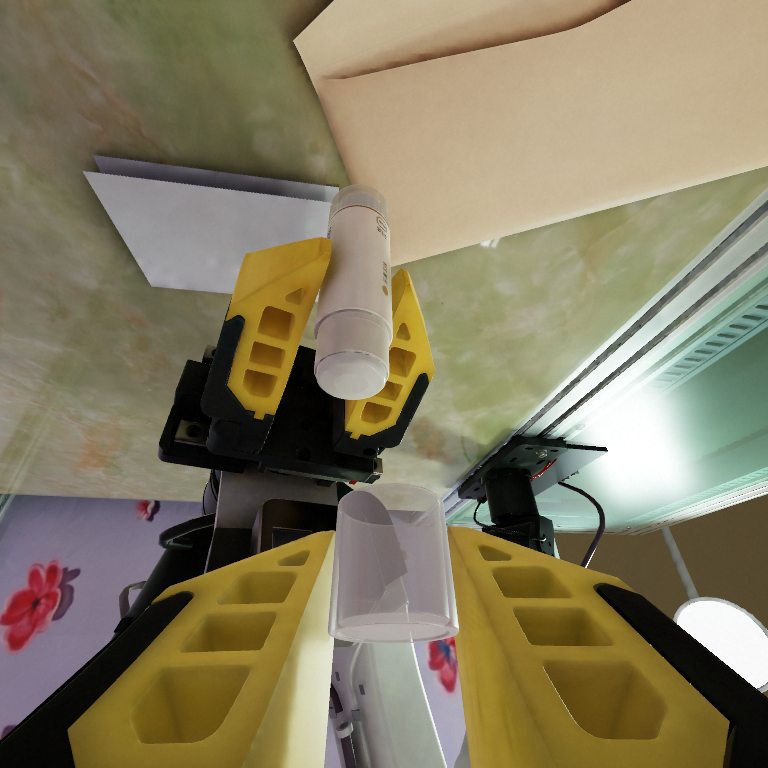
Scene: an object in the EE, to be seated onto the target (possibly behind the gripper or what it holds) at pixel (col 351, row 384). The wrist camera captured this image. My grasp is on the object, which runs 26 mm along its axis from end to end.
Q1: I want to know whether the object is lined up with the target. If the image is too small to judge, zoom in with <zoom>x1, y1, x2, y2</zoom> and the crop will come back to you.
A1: <zoom>170, 250, 610, 690</zoom>
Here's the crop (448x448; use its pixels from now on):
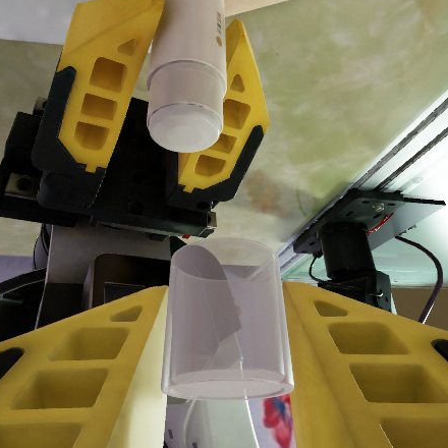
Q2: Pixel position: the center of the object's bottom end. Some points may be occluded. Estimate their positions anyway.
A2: (224, 261)
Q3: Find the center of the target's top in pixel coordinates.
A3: (185, 136)
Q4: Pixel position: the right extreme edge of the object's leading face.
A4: (278, 261)
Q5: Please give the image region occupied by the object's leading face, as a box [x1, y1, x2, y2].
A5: [171, 236, 278, 280]
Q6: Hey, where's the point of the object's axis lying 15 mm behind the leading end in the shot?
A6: (226, 329)
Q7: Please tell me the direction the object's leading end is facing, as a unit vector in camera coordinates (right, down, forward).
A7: [-0.01, -0.76, 0.65]
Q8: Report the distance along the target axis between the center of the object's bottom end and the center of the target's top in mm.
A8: 35.8 mm
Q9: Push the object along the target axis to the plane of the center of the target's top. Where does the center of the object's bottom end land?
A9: (220, 137)
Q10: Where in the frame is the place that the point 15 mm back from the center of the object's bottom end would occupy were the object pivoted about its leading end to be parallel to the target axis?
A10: (227, 330)
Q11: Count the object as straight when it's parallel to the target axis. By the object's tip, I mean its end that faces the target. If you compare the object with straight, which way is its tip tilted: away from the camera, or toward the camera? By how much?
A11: Away from the camera, 6 degrees
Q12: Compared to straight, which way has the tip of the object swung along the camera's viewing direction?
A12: Away from the camera
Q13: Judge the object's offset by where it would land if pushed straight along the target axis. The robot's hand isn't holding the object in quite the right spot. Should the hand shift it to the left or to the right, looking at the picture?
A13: It should shift it to the left.
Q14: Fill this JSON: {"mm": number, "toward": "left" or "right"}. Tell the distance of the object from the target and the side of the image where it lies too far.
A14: {"mm": 10.1, "toward": "right"}
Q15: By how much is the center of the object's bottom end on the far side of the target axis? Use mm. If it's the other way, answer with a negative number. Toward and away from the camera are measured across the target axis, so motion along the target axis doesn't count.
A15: 0.4
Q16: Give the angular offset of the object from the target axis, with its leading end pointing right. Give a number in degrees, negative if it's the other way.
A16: 1
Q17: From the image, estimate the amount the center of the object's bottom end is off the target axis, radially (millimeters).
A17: 10.1
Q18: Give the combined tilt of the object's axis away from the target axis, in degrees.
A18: 6
